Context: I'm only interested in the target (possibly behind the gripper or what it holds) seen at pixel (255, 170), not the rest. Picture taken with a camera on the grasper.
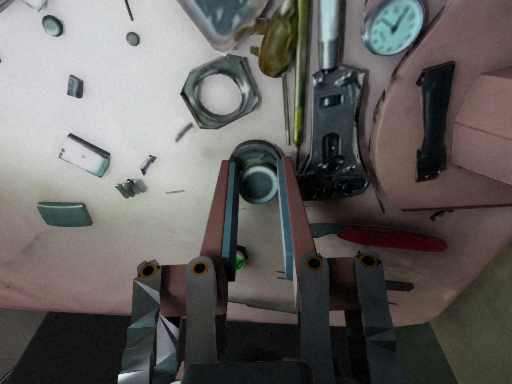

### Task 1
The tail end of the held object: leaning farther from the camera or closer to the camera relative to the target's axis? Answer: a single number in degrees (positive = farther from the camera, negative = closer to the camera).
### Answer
-22
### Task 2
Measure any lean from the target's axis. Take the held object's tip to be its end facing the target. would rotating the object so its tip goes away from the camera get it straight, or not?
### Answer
no
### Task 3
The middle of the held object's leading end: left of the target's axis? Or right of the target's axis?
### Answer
Right
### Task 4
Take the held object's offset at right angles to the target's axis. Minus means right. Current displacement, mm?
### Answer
-2 mm
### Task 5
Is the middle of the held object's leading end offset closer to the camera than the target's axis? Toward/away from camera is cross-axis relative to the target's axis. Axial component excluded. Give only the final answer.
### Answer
No
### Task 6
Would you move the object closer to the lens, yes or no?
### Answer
Yes
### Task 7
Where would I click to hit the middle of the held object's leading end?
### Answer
[258, 183]
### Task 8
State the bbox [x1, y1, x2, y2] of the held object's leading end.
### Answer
[237, 163, 279, 203]
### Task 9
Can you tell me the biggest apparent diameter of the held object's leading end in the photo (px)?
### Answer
42
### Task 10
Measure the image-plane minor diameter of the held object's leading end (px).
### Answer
40
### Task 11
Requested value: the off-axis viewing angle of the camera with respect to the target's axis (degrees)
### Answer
34
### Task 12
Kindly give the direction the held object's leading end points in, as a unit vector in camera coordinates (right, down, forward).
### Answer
[0.02, -0.29, 0.96]
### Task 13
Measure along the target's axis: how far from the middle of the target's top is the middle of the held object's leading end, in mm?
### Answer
7 mm
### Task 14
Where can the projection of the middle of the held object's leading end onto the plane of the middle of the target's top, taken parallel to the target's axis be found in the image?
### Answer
[258, 176]
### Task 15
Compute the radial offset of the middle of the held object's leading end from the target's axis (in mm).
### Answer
5
